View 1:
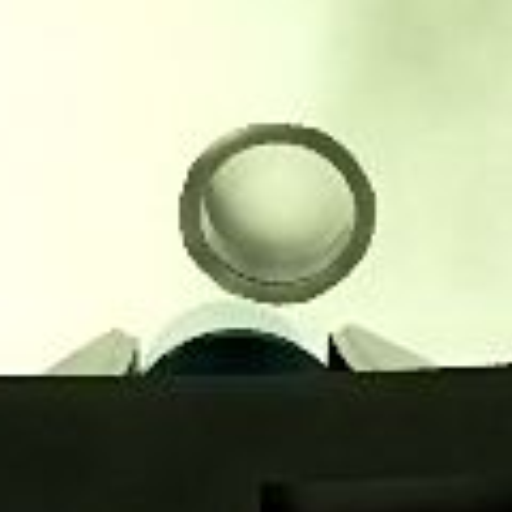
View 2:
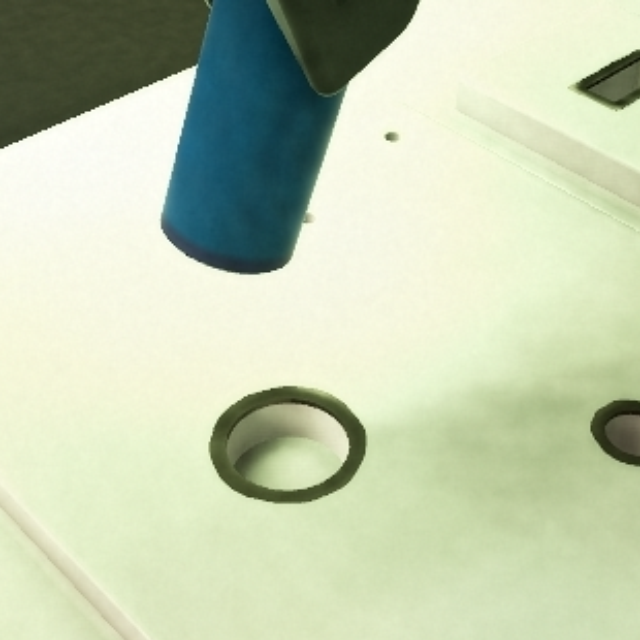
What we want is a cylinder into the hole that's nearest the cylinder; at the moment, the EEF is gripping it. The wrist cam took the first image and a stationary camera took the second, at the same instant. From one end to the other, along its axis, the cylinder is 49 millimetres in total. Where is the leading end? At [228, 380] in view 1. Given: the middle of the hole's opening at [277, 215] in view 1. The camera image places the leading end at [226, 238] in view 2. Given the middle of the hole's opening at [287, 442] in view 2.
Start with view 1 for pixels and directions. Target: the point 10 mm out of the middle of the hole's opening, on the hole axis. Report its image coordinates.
[276, 244]

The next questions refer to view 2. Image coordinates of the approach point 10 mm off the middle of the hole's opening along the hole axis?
[286, 392]

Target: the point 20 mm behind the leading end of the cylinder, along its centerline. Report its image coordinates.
[271, 81]

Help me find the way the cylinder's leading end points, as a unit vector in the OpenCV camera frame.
[-0.29, 0.78, 0.55]

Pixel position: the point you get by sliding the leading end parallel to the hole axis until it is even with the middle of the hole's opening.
[240, 442]

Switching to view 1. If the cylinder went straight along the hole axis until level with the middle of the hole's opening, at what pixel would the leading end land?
[241, 259]

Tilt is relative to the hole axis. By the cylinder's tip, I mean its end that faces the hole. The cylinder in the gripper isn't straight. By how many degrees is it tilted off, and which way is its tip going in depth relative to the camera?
18°, tip away from the camera

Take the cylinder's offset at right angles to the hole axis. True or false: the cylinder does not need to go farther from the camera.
True

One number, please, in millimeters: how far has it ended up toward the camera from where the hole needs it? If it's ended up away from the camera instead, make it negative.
-5.6 mm

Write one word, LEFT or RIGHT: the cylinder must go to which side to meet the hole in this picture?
RIGHT

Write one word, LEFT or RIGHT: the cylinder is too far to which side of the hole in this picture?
LEFT

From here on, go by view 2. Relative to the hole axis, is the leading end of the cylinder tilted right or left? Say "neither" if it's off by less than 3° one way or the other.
Left

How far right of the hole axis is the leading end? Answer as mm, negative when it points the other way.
-6.6

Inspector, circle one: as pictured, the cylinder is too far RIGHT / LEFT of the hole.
Left
